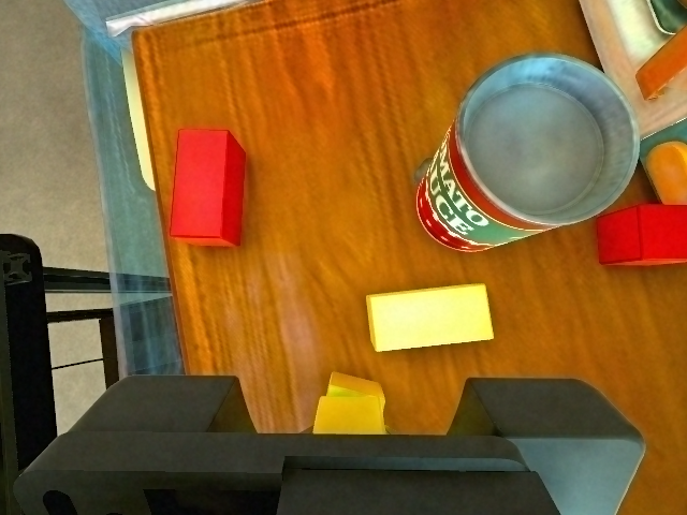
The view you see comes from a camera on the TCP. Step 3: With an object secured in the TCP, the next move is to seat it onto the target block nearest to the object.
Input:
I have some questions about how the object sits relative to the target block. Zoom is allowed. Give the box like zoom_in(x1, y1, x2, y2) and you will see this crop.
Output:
zoom_in(290, 350, 450, 510)
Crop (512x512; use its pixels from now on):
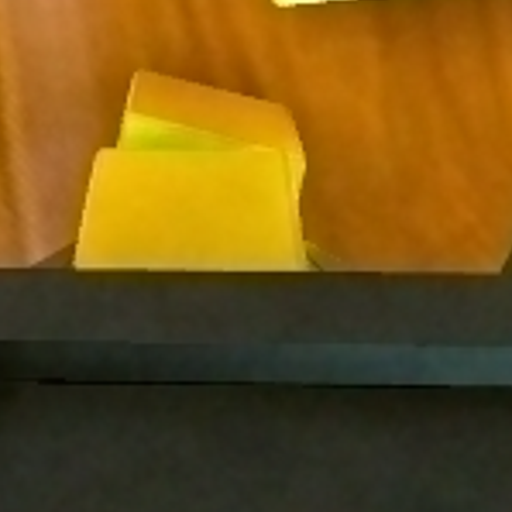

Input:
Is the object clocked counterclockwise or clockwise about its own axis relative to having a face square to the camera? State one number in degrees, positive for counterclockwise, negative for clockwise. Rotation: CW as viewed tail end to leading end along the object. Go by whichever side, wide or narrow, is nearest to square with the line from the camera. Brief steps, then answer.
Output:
Across its leading end, its midline runs from x=97, y=241 to x=290, y=242
Square to the camera, that would run from x=97, y=240 to x=290, y=242
So it's rolled about 0°
So: 0

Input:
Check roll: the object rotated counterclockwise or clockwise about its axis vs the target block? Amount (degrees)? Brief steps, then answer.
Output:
Across its leading end, its midline runs from x=97, y=241 to x=290, y=242
Matched to the target block, that would run from x=99, y=220 to x=287, y=263
So it's rolled about 14° counterclockwise
So: 14 degrees counterclockwise

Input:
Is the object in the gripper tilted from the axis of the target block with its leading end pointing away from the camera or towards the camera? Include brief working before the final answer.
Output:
If it were straight, the object would be seen about 21° from end-on
It's seen about 34° from end-on
Its tail end leans 34 - 21 = 13° away from the camera, so its leading end points towards the camera
So: Towards

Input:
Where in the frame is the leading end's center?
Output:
x=193, y=241

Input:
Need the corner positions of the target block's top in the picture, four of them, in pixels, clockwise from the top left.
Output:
x=124, y=110, x=309, y=156, x=268, y=352, x=79, y=303

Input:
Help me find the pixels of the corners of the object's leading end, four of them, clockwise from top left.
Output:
x=95, y=145, x=290, y=145, x=290, y=336, x=98, y=335

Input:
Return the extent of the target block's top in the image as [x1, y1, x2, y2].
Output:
[79, 110, 309, 352]

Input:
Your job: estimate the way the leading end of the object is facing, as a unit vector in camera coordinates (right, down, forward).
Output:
[0.02, -0.11, 0.99]

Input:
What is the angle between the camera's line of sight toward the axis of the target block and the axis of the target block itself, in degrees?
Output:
21

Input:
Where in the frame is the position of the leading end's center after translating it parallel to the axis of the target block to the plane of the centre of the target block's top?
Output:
x=193, y=228
